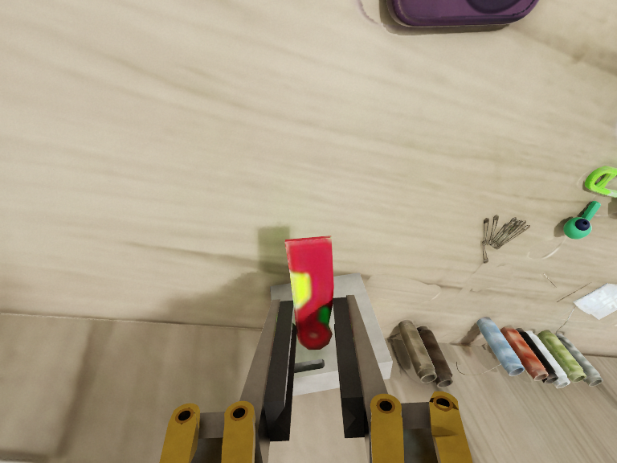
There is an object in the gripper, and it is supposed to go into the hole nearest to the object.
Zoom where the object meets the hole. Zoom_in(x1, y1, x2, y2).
zoom_in(220, 240, 440, 460)
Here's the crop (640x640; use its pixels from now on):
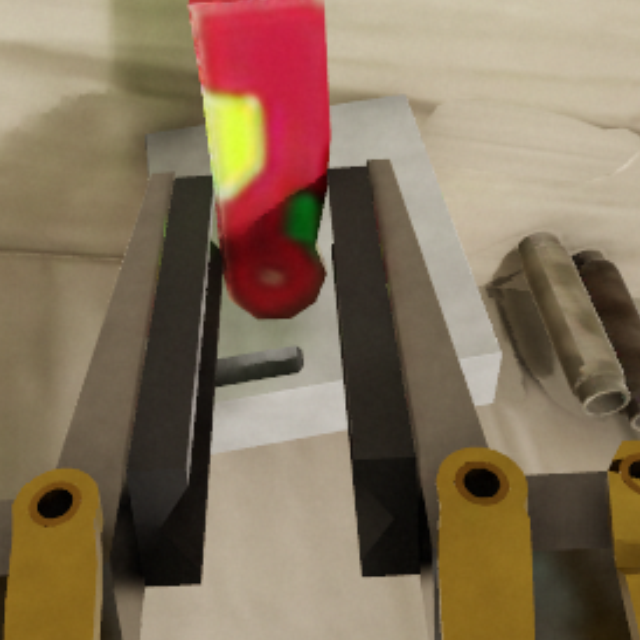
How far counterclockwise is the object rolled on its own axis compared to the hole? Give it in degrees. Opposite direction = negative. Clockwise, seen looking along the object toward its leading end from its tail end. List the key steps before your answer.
Across its leading end, its midline runs from (254, 318) to (301, 312)
Matched to the hole, that would run from (254, 318) to (301, 311)
So it's rolled about 2° clockwise
Answer: -2
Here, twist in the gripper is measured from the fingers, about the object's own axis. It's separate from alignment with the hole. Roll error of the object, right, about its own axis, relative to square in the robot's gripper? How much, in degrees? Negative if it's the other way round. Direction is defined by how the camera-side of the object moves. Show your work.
Across its leading end, its midline runs from (254, 318) to (301, 312)
Square in the fingers, that would run from (254, 316) to (301, 314)
So it's rolled about 6° right
Answer: 6
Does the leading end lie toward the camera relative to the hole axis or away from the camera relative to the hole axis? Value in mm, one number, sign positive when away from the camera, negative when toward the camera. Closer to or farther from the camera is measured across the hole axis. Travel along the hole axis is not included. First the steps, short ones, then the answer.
Leading end at (278, 315), hole at (253, 366)
Gap along the axis ≈ 24.2 mm
Pushed straight in, it lands at (283, 377)
Its miss has a component of 14.3 px toward the camera
Scale that way ≈ 4.33 px/mm
Offset = 14.3 / 4.33 = 3.3 mm
Answer: -3.3
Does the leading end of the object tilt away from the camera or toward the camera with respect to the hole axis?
toward
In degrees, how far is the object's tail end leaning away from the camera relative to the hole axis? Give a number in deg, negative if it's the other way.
15
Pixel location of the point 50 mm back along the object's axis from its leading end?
(262, 102)
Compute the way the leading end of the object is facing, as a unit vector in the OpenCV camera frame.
[0.07, 0.91, 0.41]
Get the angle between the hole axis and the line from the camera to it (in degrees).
29 degrees
